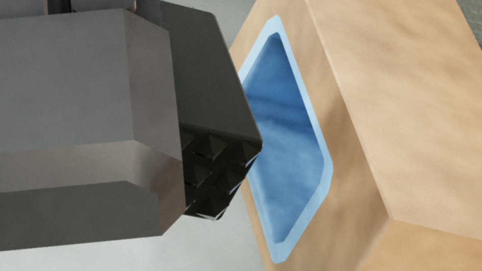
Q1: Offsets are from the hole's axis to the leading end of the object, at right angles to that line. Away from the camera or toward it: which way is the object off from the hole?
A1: away

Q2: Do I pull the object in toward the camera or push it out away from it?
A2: Pull it in toward the camera, 1.1 mm.

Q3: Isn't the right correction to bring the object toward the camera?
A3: Yes

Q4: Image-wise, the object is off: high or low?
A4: High

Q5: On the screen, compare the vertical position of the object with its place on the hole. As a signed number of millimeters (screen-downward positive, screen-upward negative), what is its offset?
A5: -1.4 mm

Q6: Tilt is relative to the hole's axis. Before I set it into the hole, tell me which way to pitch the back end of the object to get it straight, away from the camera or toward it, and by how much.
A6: Away from the camera by 3°

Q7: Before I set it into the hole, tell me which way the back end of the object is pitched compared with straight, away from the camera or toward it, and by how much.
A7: Toward the camera by 3°

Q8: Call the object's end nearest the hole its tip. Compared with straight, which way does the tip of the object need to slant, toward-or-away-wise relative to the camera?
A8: Toward the camera

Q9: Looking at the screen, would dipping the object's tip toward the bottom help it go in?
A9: Yes
